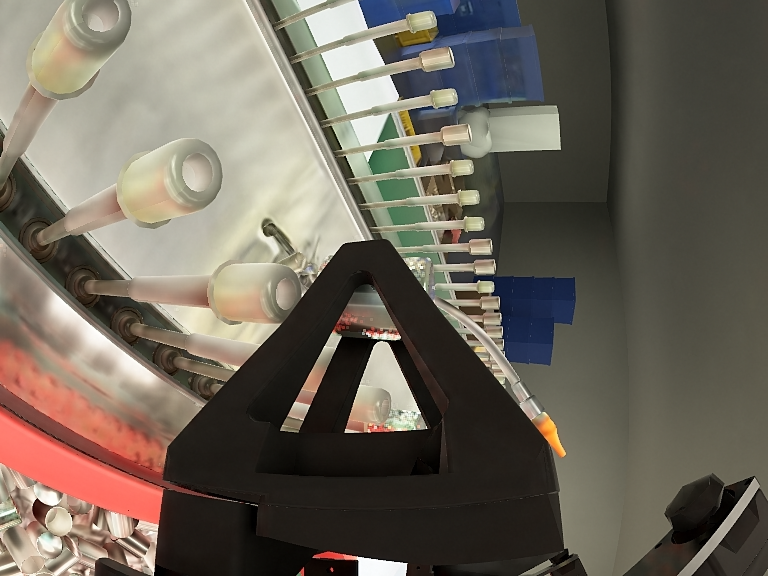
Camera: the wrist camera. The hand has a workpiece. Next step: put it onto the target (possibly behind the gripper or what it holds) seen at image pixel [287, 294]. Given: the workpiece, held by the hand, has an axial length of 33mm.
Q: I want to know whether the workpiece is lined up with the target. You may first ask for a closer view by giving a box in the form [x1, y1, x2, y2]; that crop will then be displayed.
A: [180, 100, 460, 380]
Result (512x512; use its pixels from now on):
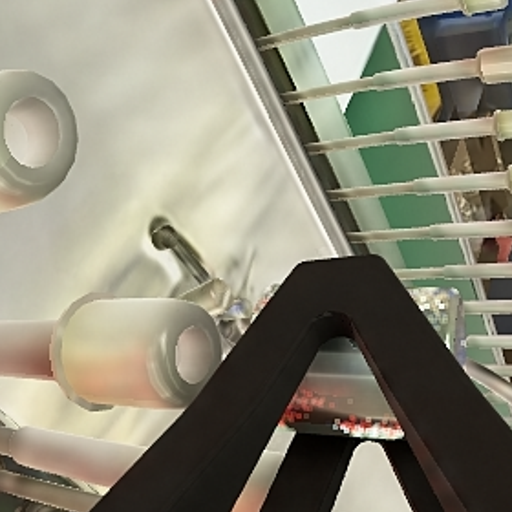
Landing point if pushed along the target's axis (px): x=215, y=354
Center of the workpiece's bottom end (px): x=274, y=357
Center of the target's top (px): x=196, y=355
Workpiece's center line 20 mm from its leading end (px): x=386, y=362
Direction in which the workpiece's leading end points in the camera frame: [-0.98, -0.04, 0.20]
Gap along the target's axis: 13.3 mm
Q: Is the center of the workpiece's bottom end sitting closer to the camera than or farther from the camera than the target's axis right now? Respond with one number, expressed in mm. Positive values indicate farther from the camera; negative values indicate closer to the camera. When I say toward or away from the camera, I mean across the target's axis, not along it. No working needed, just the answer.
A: 5.5
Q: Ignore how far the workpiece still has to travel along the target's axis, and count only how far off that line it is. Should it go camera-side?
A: Yes.
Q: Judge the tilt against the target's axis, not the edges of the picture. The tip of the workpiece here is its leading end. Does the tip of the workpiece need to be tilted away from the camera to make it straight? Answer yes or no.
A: yes
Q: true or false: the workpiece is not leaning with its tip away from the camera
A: true
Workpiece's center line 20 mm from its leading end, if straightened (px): x=377, y=362
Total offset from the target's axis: 5.5 mm
